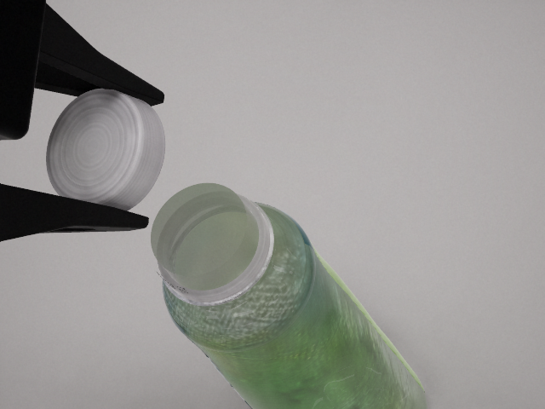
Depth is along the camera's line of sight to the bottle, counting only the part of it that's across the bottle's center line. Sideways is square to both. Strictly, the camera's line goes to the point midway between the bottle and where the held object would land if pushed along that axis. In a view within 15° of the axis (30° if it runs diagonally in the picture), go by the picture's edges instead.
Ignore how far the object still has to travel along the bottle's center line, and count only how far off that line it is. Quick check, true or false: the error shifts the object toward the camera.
False
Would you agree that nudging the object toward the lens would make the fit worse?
No
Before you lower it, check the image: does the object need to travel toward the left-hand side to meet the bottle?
No
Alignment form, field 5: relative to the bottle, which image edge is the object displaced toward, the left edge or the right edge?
Left edge
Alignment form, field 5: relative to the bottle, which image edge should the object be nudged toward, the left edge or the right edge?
Right edge
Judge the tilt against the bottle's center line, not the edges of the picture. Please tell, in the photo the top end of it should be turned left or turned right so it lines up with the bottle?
right
